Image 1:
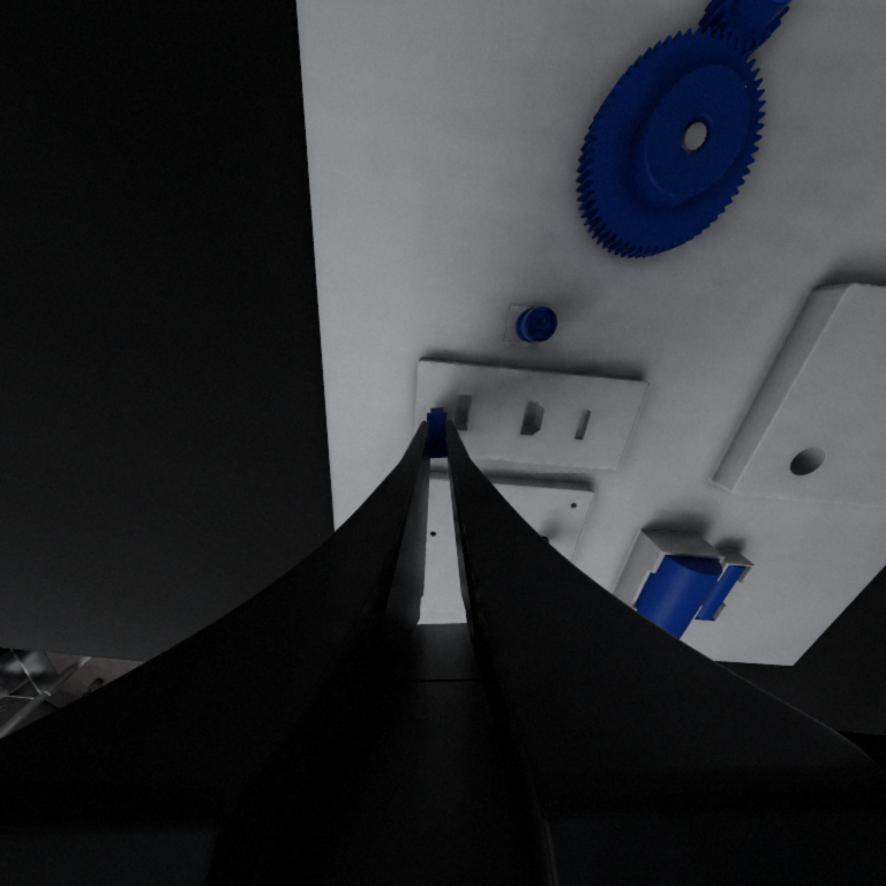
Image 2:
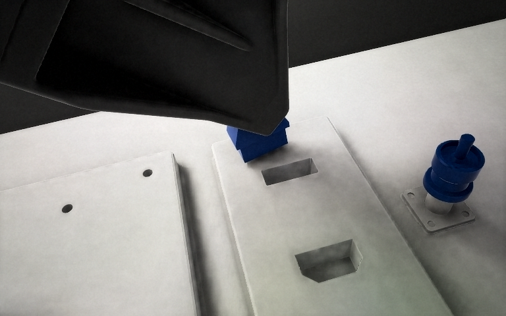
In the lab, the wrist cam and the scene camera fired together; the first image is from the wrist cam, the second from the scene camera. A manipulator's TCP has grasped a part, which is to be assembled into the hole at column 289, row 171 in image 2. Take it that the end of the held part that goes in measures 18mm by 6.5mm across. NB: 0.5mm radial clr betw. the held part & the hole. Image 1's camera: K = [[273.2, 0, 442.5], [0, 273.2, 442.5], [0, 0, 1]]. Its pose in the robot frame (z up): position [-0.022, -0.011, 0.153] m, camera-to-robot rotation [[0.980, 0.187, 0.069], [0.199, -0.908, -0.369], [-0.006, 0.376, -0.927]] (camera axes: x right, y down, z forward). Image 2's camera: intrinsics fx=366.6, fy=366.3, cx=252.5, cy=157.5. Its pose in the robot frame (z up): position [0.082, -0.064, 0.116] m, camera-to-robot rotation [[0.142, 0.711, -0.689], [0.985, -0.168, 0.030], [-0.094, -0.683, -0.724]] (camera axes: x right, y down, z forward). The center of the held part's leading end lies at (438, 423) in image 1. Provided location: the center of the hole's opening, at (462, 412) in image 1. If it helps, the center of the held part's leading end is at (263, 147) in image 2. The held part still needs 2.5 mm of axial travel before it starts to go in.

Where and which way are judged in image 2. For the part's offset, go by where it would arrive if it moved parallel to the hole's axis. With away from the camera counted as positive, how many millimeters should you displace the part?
-10.5 mm
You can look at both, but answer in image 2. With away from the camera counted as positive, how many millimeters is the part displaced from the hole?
10.5 mm
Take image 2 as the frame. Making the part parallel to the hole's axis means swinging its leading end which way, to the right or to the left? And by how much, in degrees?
Left, 6°
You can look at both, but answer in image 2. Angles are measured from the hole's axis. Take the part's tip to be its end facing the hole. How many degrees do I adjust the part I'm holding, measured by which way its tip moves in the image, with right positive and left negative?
-6°
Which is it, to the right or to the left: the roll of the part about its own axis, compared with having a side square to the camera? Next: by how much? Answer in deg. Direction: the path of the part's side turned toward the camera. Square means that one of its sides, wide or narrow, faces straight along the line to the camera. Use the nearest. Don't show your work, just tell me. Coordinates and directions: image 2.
Right, 13°
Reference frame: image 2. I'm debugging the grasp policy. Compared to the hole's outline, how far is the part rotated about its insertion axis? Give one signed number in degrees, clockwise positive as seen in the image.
-8°
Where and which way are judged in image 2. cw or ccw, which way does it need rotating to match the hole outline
cw
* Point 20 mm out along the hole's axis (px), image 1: (465, 424)
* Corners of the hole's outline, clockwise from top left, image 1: (457, 393), (472, 395), (467, 431), (453, 429)
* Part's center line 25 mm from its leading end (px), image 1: (438, 447)
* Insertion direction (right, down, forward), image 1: [0.01, -0.38, 0.93]
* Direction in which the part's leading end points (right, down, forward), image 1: [-0.01, -0.48, 0.87]
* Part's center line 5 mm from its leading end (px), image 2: (260, 138)
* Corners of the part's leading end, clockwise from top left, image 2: (238, 151), (280, 132), (288, 143), (244, 163)
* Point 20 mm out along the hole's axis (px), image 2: (288, 130)
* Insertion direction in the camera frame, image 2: [0.09, 0.68, 0.72]
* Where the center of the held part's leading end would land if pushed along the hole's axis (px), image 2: (263, 152)
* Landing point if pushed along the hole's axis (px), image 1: (438, 422)
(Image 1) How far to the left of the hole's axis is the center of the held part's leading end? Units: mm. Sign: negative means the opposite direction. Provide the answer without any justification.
+13.3
